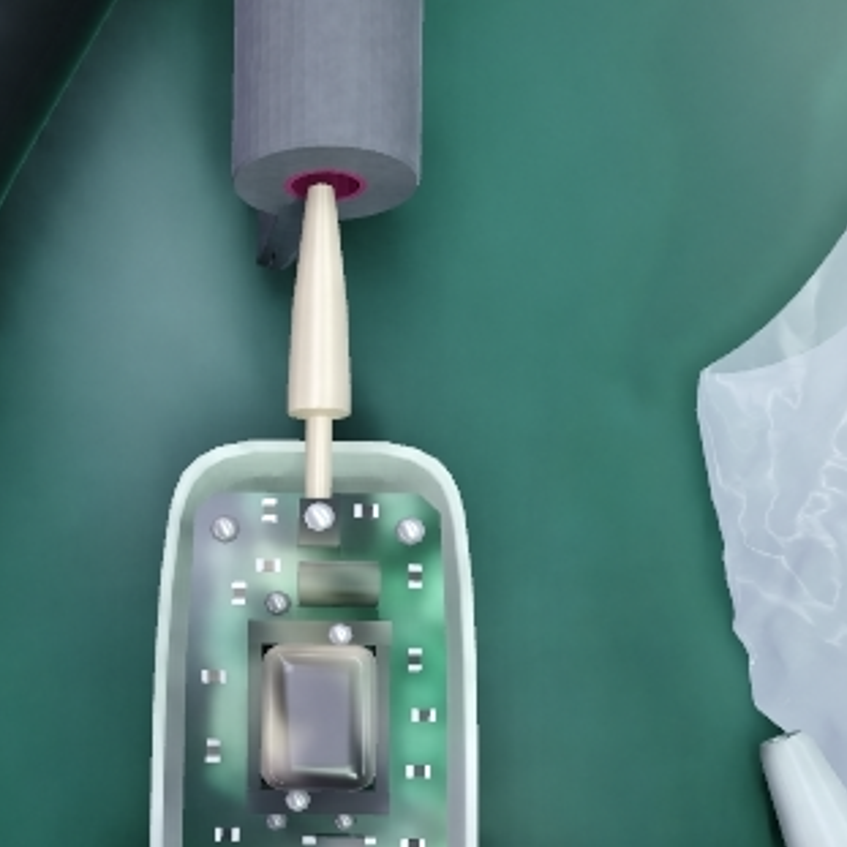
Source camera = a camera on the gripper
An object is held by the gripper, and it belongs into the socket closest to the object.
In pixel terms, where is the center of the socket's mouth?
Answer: (325,186)
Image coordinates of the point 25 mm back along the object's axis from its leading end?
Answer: (318,418)
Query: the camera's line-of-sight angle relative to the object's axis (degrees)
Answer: 67
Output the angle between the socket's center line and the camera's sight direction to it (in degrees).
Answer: 68
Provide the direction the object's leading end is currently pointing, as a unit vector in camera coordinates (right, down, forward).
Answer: [0.01, -1.00, 0.02]
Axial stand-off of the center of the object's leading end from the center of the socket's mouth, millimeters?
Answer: 1.3 mm
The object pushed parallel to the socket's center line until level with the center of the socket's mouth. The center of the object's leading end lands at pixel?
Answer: (321,177)
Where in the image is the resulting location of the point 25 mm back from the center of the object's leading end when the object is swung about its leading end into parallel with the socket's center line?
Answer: (317,419)
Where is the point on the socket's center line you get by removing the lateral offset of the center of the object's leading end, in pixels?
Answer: (325,197)
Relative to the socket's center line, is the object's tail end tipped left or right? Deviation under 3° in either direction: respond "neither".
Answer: neither
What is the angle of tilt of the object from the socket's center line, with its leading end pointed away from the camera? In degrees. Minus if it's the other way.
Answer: 1
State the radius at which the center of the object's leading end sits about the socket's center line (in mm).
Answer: 2.4
